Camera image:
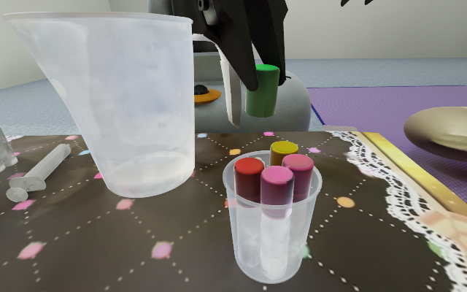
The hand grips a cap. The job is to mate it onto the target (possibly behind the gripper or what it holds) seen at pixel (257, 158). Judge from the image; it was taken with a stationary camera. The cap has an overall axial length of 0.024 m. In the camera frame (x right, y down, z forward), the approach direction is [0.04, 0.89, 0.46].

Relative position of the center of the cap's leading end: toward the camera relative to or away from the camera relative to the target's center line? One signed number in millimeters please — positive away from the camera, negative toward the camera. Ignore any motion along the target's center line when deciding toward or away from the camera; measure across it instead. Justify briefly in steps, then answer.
Lower end at (260, 111), target at (257, 158)
Gap along the axis ≈ 30.6 mm
Pushed straight on, it lands at (259, 159)
Its miss has a component of 1.3 px toward the camera
Scale that way ≈ 0.84 px/mm
Offset = 1.3 / 0.84 = 1.5 mm
Final answer: -1.5

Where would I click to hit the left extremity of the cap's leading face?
(245, 110)

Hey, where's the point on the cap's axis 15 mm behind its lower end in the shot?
(262, 84)

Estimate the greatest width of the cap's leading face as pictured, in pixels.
30

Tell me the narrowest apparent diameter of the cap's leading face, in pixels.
12

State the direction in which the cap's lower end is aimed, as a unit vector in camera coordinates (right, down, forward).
[-0.02, 0.86, 0.51]

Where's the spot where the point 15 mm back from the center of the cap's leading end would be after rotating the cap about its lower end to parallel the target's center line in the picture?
(260, 83)

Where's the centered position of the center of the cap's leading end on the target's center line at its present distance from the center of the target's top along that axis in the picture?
(258, 110)
